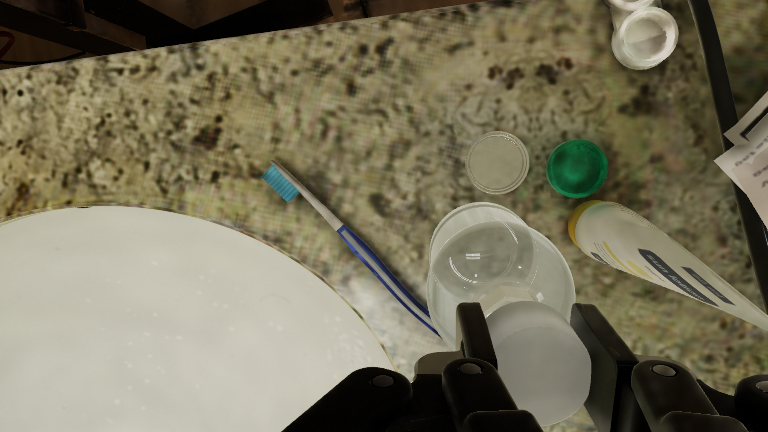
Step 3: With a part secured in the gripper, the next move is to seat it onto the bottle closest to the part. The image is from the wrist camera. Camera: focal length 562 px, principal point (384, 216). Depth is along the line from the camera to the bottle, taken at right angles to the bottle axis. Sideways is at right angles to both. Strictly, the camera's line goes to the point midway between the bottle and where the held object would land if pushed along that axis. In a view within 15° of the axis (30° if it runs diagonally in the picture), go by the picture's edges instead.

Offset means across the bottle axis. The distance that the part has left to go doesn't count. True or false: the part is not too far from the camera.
True
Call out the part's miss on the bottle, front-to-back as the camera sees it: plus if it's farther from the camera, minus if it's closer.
-2 mm
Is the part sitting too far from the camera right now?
No
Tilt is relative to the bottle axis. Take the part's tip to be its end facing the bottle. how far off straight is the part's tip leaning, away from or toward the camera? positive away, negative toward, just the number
-6°
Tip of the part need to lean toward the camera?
No
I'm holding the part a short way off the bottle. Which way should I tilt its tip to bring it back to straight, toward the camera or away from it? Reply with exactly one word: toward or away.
away
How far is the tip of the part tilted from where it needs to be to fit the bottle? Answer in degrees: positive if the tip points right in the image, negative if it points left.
-2°
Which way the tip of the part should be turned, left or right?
It should be turned to the right.
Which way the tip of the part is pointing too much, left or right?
It points too much to the left.
